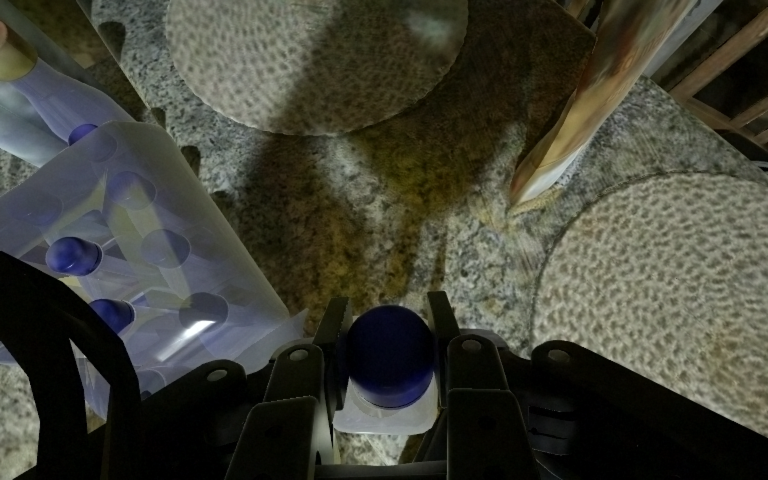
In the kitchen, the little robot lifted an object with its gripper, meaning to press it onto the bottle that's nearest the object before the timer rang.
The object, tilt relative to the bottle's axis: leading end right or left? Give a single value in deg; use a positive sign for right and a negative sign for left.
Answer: 4
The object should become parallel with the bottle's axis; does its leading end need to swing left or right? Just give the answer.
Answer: left
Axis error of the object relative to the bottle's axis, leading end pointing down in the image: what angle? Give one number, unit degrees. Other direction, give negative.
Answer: 23
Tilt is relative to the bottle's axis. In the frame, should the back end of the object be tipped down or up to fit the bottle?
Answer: down
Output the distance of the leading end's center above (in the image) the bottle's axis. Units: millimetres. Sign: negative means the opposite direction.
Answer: 7.3
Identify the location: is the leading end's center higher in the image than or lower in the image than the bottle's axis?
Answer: higher
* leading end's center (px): [391, 364]
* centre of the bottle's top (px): [380, 381]
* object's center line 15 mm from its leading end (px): [388, 348]
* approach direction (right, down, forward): [0.00, 0.29, 0.96]
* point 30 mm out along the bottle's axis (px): [378, 393]
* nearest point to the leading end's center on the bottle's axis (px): [379, 385]
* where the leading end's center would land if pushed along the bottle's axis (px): [391, 361]
